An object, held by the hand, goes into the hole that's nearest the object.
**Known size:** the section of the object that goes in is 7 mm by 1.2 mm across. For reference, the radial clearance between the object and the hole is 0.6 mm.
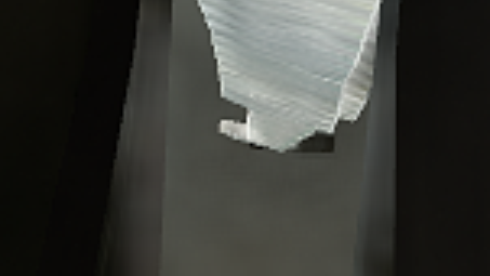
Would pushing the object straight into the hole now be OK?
No. Tilt the object's back end 12.2 deg left and 6.5 deg up in the image, pivoting on its leading end. Roll it 12.4 deg counterclockwise, as seen from its back end. Move the object 2 mm right and 1 mm up in the image. Then guide it straight in.
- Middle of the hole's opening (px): (292, 138)
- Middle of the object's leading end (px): (254, 138)
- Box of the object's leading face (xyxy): [222, 122, 286, 153]
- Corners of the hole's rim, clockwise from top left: (251, 123), (336, 127), (334, 152), (249, 148)
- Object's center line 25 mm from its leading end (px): (259, 108)
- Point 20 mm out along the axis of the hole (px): (251, 91)
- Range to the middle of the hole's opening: 18.9 cm
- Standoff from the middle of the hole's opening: 6 mm
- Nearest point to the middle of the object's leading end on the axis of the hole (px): (280, 124)
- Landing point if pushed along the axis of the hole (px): (267, 151)
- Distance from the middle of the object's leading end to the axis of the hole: 3 mm
